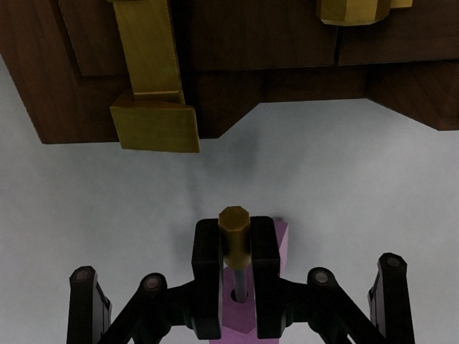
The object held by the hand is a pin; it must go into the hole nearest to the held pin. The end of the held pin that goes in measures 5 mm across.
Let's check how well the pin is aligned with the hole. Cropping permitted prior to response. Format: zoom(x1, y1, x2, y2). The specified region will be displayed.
zoom(200, 220, 310, 330)
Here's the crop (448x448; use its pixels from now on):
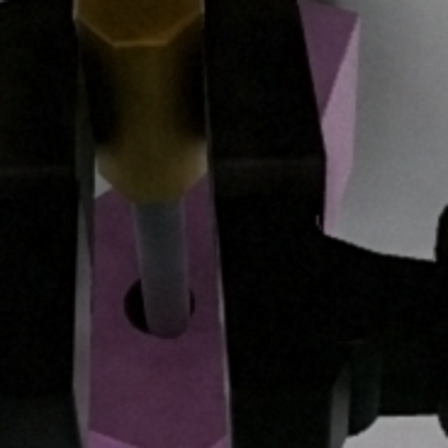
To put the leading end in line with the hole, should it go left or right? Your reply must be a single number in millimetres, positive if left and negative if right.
1
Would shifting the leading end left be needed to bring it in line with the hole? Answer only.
yes
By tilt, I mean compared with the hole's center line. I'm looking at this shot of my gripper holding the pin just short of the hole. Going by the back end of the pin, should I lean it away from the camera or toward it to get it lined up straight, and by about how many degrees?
Away from the camera, 12°
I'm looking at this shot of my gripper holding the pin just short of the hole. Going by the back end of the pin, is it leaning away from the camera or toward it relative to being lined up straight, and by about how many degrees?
Toward the camera, 12°
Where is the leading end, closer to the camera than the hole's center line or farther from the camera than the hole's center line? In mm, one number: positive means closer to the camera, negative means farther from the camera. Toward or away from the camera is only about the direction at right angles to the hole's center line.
4
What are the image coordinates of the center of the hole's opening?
[159, 303]
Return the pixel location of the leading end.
[168, 322]
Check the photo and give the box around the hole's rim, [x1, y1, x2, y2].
[128, 277, 189, 330]
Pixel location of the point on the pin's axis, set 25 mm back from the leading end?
[159, 223]
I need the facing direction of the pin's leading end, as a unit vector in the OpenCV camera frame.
[0.06, 0.68, 0.73]
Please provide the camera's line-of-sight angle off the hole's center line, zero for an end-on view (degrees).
34
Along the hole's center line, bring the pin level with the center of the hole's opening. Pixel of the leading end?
[169, 330]
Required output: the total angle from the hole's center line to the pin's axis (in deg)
12
